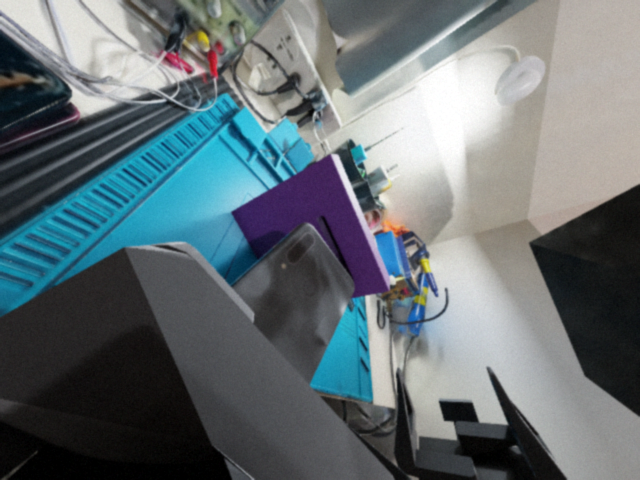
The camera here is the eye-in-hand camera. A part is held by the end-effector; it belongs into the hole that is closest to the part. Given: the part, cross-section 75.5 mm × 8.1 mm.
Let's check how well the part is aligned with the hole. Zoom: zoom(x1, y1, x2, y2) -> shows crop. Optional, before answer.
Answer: zoom(180, 130, 410, 360)
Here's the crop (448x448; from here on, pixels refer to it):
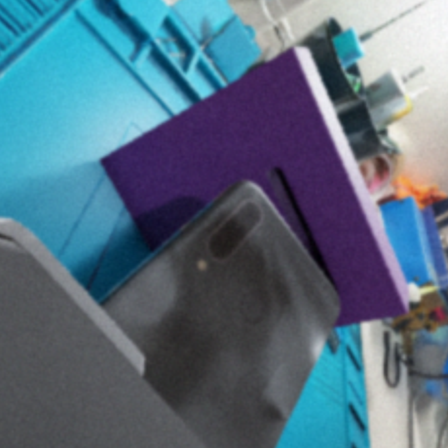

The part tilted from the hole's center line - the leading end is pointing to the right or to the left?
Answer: right

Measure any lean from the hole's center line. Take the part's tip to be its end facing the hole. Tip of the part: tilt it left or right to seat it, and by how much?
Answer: Left by 9°

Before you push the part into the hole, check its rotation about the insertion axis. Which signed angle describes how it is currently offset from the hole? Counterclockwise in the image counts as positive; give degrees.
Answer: +8°

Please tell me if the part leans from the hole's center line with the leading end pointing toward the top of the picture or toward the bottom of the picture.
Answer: up

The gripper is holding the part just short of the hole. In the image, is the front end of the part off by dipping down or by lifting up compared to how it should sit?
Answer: up

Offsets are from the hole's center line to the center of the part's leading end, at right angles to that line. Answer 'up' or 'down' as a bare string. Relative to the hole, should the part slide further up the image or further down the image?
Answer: down

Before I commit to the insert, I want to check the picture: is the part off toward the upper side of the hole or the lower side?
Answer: It's off toward the upper side in the picture.

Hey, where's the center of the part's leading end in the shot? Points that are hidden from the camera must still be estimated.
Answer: (294,242)

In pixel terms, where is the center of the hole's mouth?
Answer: (303,236)

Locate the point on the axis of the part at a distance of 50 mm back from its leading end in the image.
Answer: (234,324)

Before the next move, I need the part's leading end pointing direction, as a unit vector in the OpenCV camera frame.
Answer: [0.47, -0.54, 0.70]

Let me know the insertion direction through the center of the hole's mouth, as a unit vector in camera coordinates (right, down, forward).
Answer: [0.33, -0.35, 0.87]

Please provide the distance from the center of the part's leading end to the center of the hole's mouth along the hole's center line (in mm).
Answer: 23.6 mm

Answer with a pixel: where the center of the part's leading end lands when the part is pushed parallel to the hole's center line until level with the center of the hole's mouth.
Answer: (307,222)
